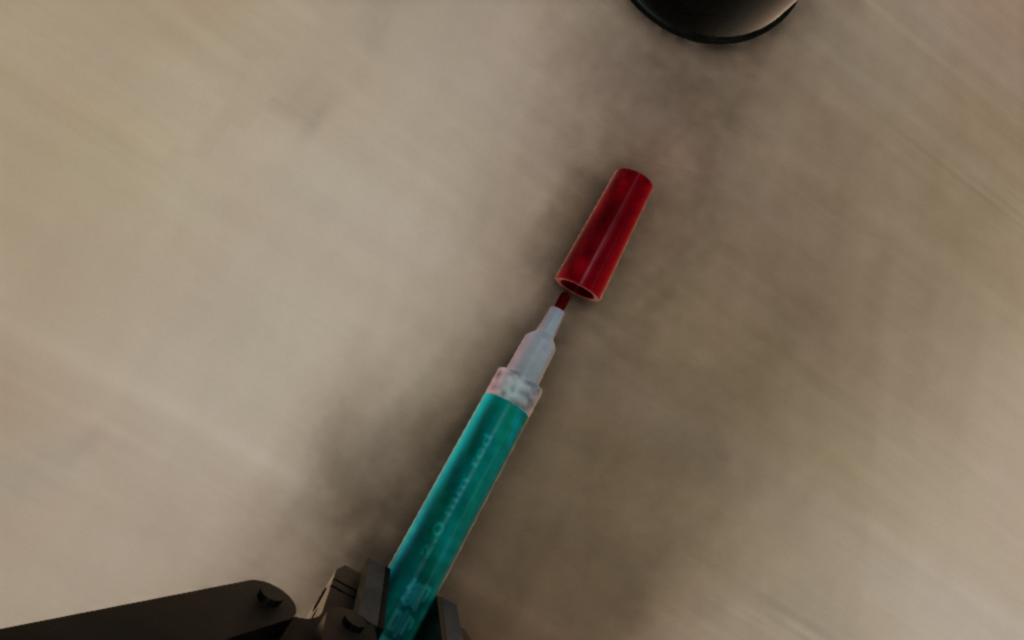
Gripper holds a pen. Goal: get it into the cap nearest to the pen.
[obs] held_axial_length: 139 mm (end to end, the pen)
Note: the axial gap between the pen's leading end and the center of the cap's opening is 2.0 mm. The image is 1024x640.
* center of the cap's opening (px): (577, 289)
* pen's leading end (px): (567, 293)
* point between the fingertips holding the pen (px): (392, 622)
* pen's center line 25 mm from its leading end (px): (533, 355)
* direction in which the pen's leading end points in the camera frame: [0.46, -0.82, 0.33]
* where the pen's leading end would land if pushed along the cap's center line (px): (569, 288)

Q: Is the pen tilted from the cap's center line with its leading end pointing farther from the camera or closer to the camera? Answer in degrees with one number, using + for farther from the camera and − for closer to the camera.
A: 12

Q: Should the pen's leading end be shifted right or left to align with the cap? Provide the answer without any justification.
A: right

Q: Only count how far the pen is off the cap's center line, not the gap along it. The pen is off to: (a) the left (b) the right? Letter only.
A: a
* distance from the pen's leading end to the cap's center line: 4 mm
